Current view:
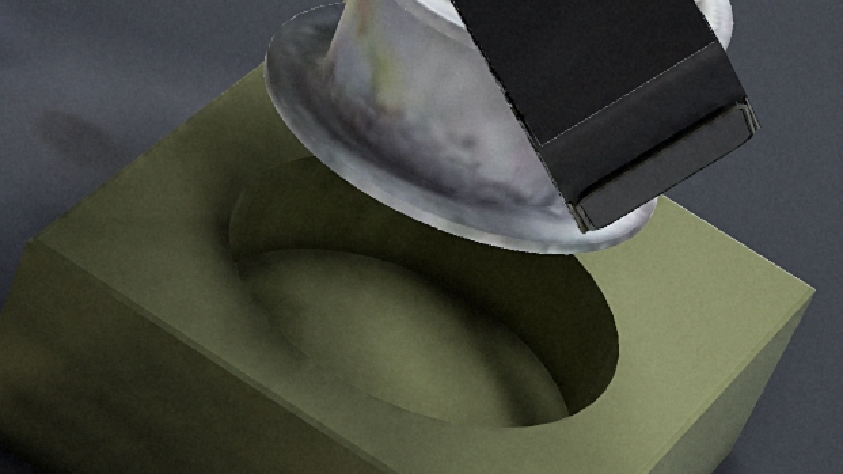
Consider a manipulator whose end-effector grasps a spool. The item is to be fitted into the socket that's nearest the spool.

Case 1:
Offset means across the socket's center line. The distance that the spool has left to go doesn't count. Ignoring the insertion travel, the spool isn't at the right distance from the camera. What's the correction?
Bring it closer to the camera.
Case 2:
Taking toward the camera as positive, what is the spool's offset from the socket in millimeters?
-4.9 mm
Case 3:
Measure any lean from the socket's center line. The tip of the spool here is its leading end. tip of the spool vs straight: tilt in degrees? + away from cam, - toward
-3.2°
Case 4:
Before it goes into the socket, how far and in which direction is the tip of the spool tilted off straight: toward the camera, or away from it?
3.2° toward the camera
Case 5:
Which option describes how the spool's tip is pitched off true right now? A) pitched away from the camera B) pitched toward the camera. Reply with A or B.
B
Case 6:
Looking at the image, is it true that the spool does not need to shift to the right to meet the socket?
No
